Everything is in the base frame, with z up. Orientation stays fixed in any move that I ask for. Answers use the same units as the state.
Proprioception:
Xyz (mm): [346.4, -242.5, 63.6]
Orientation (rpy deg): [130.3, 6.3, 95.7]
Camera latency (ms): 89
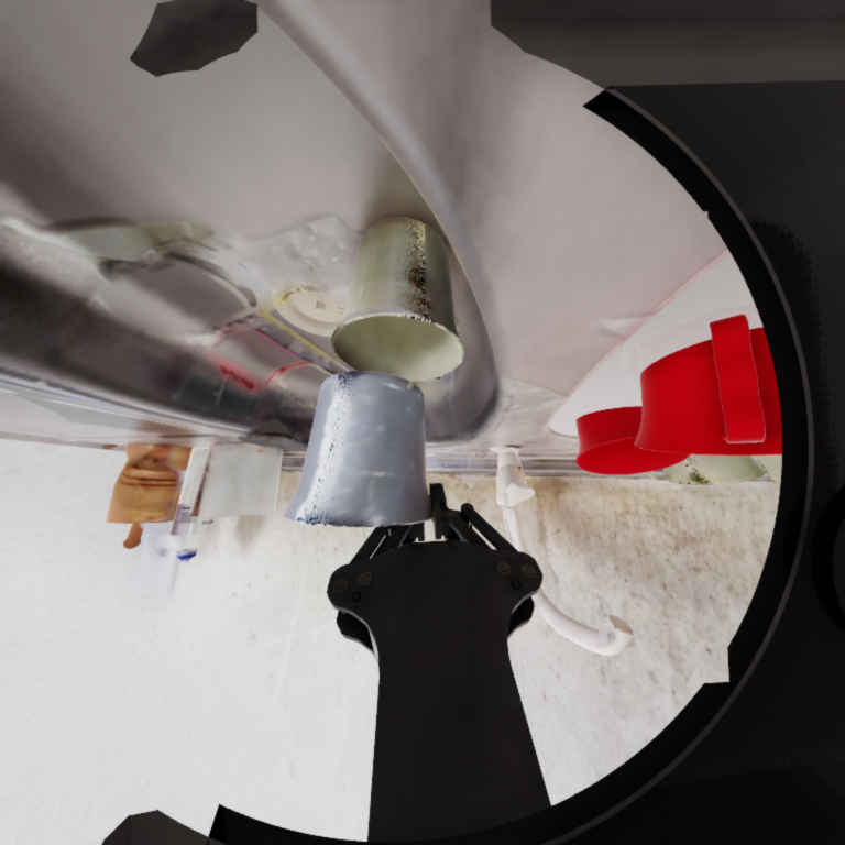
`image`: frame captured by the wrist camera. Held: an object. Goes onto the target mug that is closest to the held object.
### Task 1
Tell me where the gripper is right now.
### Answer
[346.4, -242.5, 63.6]
